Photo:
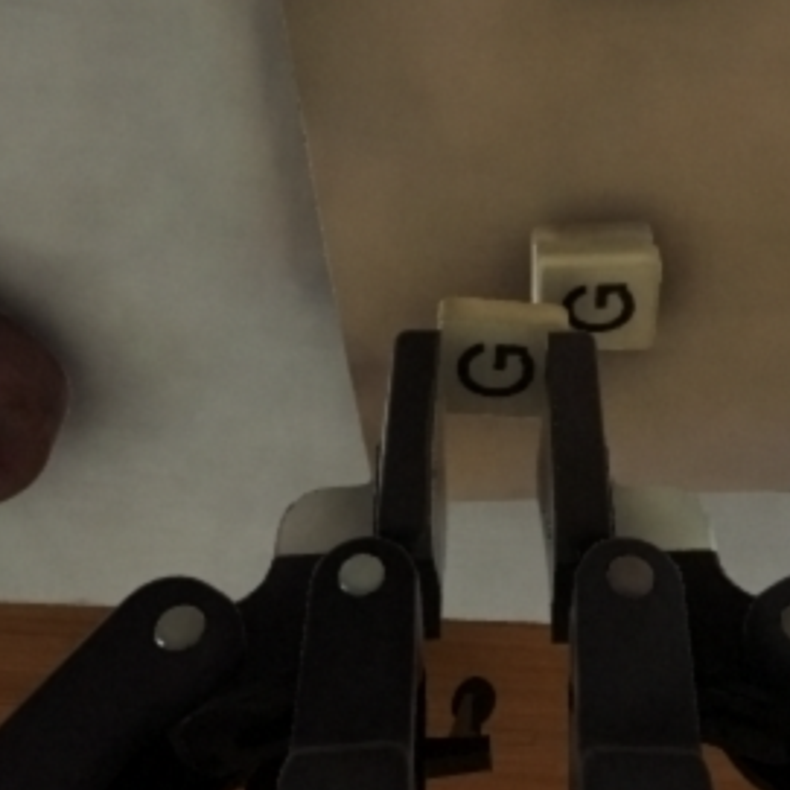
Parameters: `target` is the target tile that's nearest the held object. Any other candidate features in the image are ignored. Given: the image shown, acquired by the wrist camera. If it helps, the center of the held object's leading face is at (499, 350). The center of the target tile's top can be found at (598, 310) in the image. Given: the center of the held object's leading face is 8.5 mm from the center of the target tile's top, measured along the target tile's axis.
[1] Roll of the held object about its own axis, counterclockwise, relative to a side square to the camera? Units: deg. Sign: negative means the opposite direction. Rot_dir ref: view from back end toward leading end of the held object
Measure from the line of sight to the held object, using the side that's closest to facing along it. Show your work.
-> Across its leading end, its midline runs from (436, 345) to (561, 354)
Square to the camera, that would run from (436, 350) to (561, 349)
So it's rolled about 6° clockwise
Answer: -6
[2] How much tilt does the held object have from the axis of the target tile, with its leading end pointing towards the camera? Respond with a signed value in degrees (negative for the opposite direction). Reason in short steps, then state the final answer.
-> If it were straight, the held object would be seen about 45° from end-on
It's seen about 39° from end-on
Its back end leans 45 - 39 = 6° closer to the camera, so its leading end points farther from the camera
Answer: -6
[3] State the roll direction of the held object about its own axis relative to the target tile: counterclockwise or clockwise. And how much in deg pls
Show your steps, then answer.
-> Across its leading end, its midline runs from (436, 345) to (561, 354)
Matched to the target tile, that would run from (436, 351) to (561, 348)
So it's rolled about 7° clockwise
Answer: 7° clockwise
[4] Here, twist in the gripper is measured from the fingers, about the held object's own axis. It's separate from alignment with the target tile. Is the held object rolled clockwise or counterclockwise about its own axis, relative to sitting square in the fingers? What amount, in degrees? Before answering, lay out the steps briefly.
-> Across its leading end, its midline runs from (436, 345) to (561, 354)
Square in the fingers, that would run from (436, 350) to (561, 349)
So it's rolled about 6° clockwise
Answer: 6° clockwise
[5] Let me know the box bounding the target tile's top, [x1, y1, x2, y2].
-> [538, 262, 664, 354]
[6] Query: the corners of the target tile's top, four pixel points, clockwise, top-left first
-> (538, 265), (664, 262), (654, 351), (538, 354)
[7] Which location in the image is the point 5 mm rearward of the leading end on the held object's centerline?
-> (499, 371)
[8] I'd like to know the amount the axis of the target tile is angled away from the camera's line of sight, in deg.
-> 43
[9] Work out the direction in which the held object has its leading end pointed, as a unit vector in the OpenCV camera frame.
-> [-0.02, -0.58, 0.81]
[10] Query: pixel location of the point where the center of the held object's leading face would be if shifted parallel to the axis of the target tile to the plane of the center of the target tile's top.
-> (498, 312)
